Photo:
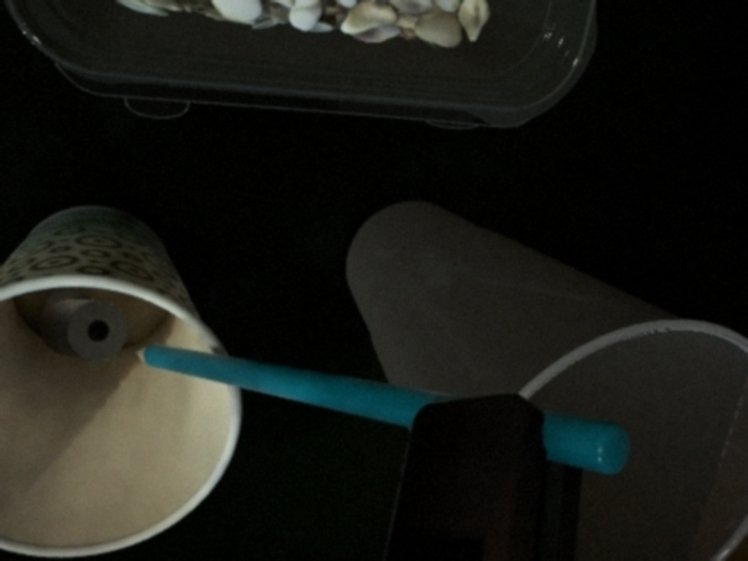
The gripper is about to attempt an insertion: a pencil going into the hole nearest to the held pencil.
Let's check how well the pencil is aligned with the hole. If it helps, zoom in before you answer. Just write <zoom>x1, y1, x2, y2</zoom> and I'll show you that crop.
<zoom>60, 280, 210, 430</zoom>
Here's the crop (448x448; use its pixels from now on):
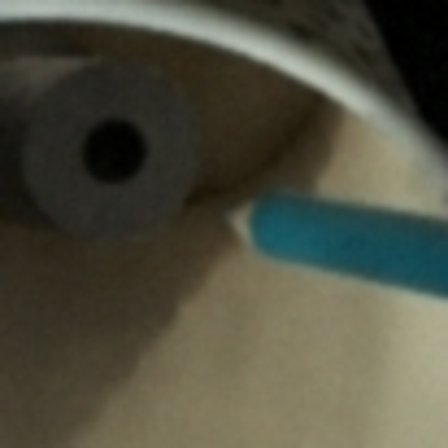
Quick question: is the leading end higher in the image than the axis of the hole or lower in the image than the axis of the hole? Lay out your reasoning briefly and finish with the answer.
Leading end at (229, 213), hole at (114, 151)
Gap along the axis ≈ 32.8 mm
Pushed straight in, it lands at (123, 196)
Its miss has a component of 43.2 px down in the image
Scale that way ≈ 8.64 px/mm
Offset = 43.2 / 8.64 = 5.0 mm
Answer: Lower
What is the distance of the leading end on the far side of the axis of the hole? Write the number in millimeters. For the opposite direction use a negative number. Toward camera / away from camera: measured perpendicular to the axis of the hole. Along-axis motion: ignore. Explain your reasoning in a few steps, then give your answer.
Leading end at (229, 213), hole at (114, 151)
Gap along the axis ≈ 32.8 mm
Pushed straight in, it lands at (123, 196)
Its miss has a component of 16.8 px away from the camera
Scale that way ≈ 8.48 px/mm
Offset = 16.8 / 8.48 = 2.0 mm
Answer: 2.0
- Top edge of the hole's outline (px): (120, 119)
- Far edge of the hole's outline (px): (146, 156)
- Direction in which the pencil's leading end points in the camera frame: [-0.62, 0.00, 0.79]
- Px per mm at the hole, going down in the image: 8.6
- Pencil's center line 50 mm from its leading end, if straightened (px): (444, 249)
